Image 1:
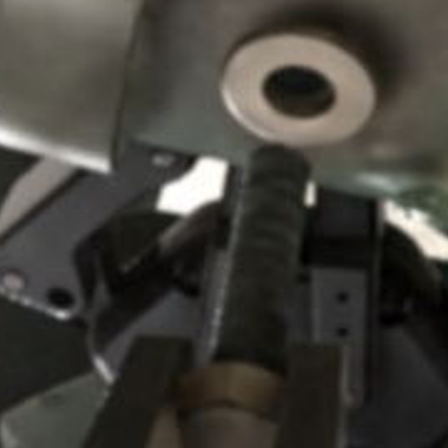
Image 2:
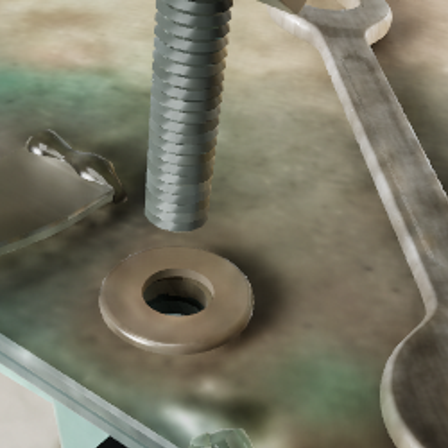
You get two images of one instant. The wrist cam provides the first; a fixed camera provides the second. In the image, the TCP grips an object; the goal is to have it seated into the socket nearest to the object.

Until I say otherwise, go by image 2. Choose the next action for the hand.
Swing the object's back end 3° to the left, pivoting on its leading end. Shift the object 0.5 mm to the right. Then guide it straight in.
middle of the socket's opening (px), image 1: [299, 92]
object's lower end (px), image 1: [279, 163]
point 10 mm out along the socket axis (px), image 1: [288, 141]
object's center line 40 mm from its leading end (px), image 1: [239, 398]
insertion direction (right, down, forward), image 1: [0.13, -0.61, 0.78]
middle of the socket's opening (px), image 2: [178, 291]
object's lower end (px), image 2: [176, 216]
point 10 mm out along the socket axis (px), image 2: [179, 242]
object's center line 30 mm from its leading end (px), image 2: [193, 15]
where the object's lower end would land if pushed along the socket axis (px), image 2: [174, 290]
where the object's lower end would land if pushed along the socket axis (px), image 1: [294, 92]
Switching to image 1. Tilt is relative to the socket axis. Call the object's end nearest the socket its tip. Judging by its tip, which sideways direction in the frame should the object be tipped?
Right
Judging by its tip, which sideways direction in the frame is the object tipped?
Left
